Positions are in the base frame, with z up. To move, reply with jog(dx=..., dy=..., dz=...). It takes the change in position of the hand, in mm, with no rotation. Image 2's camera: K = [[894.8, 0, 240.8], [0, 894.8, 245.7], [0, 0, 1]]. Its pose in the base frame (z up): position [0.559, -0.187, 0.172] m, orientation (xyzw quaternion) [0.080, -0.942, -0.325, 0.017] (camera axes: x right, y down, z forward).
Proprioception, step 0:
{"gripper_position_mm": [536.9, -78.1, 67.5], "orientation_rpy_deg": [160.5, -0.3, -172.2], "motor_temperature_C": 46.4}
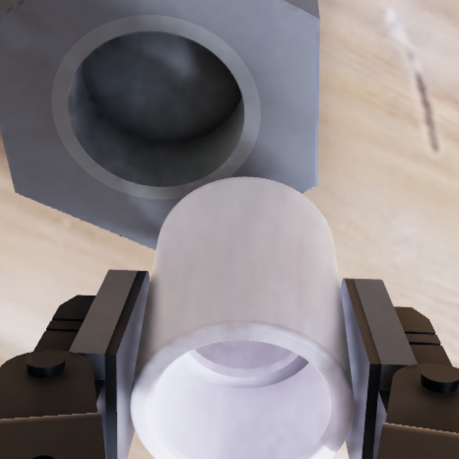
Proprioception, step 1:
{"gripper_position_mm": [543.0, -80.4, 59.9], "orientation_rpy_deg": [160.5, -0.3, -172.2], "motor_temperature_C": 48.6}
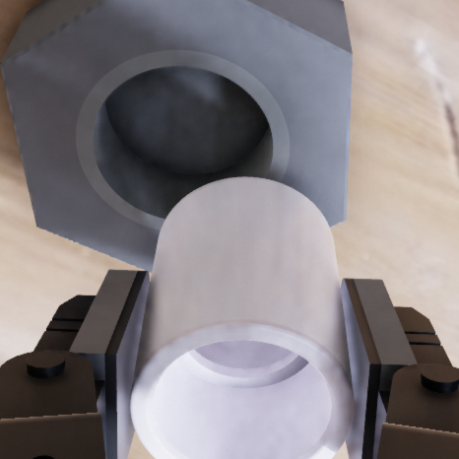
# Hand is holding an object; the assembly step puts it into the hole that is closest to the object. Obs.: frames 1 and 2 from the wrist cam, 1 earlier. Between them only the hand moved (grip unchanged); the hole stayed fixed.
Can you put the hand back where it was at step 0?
jog(dx=-6.1, dy=2.3, dz=7.6)
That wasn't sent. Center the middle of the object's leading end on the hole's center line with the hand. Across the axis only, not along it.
jog(dx=14.7, dy=-12.5, dz=0.0)
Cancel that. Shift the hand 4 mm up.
jog(dx=0.0, dy=0.0, dz=4.0)
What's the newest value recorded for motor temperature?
48.6 C
